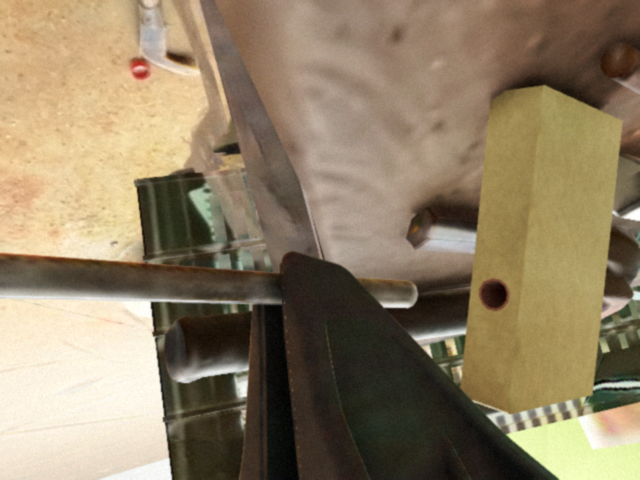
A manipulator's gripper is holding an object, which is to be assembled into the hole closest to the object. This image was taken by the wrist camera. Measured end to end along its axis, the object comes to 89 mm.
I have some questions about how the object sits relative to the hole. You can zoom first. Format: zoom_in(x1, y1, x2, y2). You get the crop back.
zoom_in(340, 150, 560, 370)
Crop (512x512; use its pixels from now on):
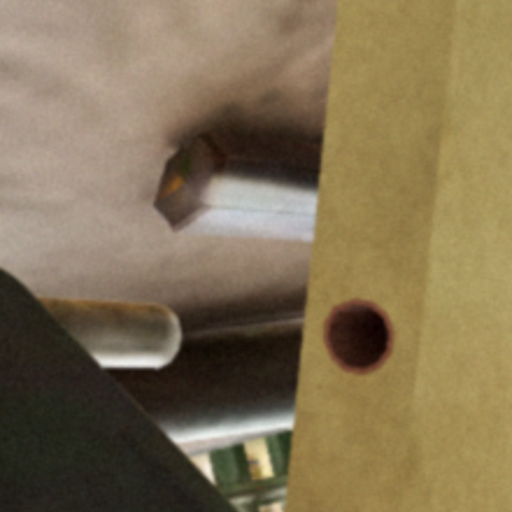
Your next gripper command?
Shift the object 2 mm toward the viewer. Then push it straight in.
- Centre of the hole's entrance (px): (357, 335)
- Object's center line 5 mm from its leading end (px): (114, 333)
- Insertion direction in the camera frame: [0.77, 0.06, 0.64]
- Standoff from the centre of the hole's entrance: 27 mm
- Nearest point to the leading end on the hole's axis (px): (171, 334)
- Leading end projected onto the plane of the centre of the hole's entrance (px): (341, 336)
